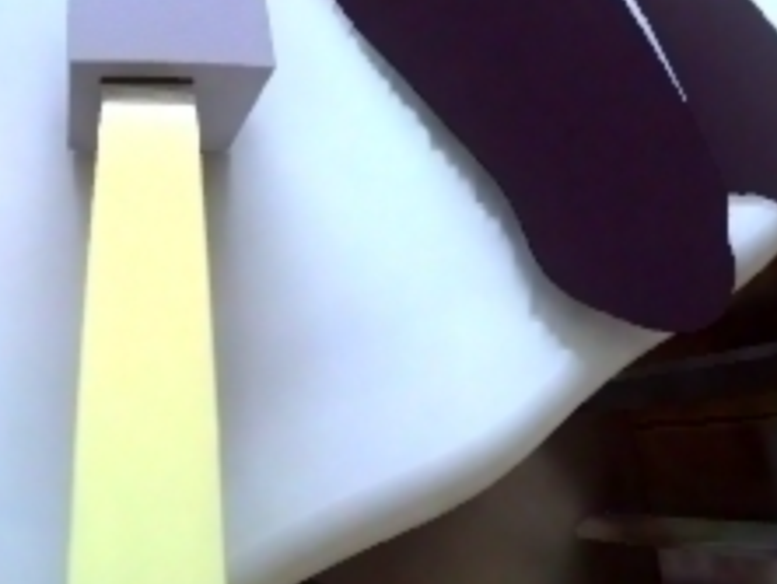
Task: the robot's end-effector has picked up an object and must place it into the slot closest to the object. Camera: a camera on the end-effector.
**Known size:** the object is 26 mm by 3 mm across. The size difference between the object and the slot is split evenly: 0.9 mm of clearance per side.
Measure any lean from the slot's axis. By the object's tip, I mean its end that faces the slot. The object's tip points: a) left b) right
b
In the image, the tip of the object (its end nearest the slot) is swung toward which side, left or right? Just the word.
right
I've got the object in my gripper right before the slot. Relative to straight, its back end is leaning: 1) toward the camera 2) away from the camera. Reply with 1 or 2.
1
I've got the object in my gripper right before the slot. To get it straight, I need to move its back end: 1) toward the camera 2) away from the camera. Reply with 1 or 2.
2
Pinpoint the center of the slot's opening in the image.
(146, 80)
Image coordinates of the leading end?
(149, 93)
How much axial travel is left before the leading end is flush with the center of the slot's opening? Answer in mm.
4.3 mm
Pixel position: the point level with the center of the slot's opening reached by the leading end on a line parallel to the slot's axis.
(148, 80)
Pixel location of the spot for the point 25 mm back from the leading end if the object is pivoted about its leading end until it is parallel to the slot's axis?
(153, 172)
